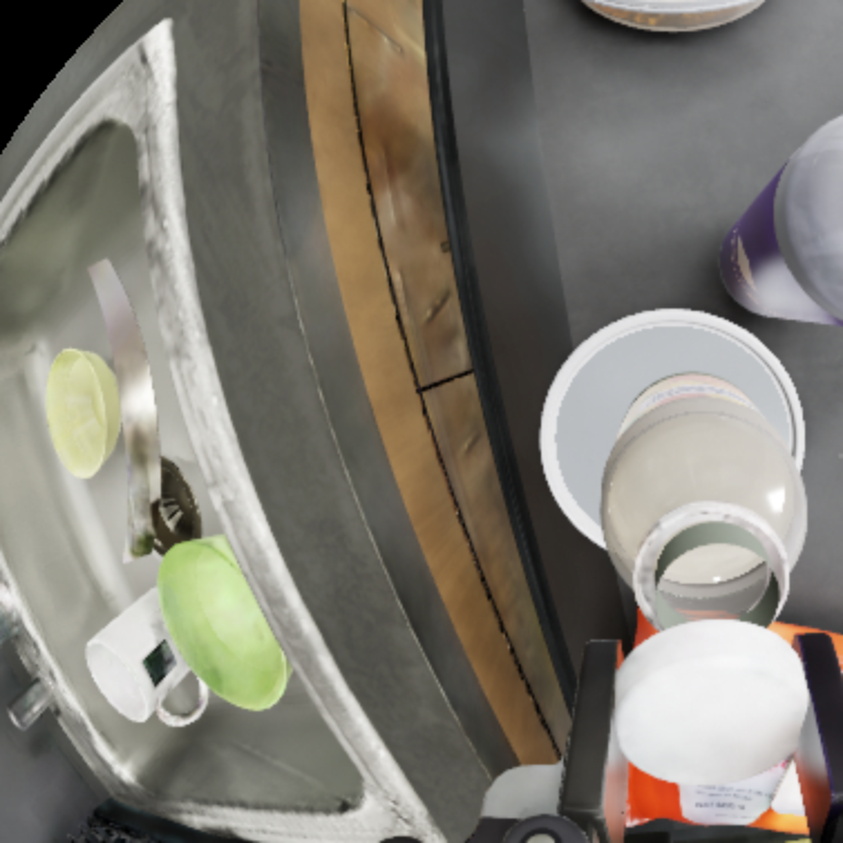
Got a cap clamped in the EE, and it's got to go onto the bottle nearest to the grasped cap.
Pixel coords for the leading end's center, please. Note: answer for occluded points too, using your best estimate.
x=710, y=692
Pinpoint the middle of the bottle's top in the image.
x=711, y=584
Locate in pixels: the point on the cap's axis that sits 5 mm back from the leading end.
x=713, y=713
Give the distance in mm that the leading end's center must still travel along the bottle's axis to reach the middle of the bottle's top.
28.8 mm
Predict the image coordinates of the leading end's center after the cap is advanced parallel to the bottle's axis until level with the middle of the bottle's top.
x=701, y=610
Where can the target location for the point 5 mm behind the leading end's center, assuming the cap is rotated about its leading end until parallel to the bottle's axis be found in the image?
x=712, y=711
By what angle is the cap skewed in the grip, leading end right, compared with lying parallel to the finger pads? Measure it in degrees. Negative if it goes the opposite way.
-3
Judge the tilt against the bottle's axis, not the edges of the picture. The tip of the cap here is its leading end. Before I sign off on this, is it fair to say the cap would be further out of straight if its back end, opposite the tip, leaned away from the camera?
Yes
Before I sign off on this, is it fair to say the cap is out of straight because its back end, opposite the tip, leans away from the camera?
Yes
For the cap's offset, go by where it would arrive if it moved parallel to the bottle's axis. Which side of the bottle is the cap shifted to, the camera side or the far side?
The far side, 6.1 mm.
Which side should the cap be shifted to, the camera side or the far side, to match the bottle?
The camera side, 6.1 mm.
